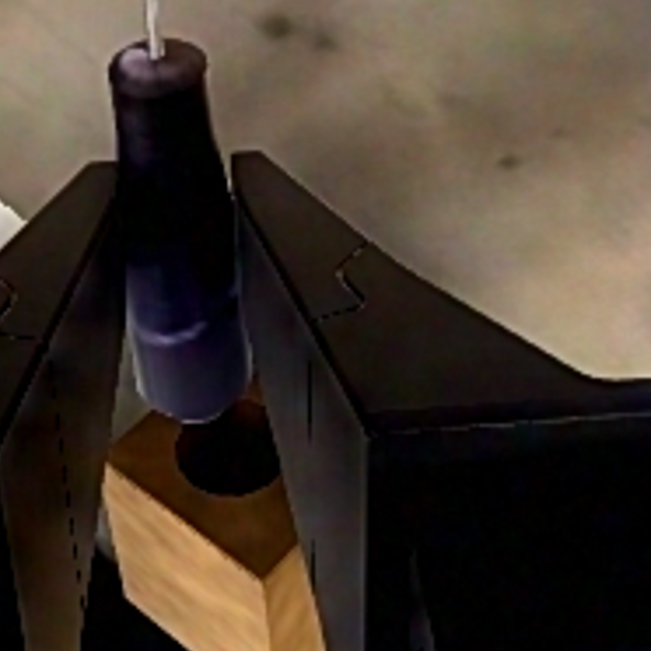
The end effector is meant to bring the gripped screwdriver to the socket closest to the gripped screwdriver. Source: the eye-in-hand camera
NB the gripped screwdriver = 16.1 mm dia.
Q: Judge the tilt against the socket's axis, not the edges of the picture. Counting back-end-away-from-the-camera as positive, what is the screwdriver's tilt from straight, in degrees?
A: 2 degrees
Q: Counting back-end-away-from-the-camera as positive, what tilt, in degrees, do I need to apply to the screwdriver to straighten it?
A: -2 degrees
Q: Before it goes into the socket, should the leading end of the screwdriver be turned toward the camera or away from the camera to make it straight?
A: away
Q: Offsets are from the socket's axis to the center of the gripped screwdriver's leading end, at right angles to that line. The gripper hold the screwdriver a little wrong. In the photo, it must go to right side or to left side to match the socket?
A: Right side
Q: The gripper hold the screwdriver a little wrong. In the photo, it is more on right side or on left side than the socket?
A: Left side
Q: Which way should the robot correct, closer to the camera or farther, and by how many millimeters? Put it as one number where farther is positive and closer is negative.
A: +4.9 mm
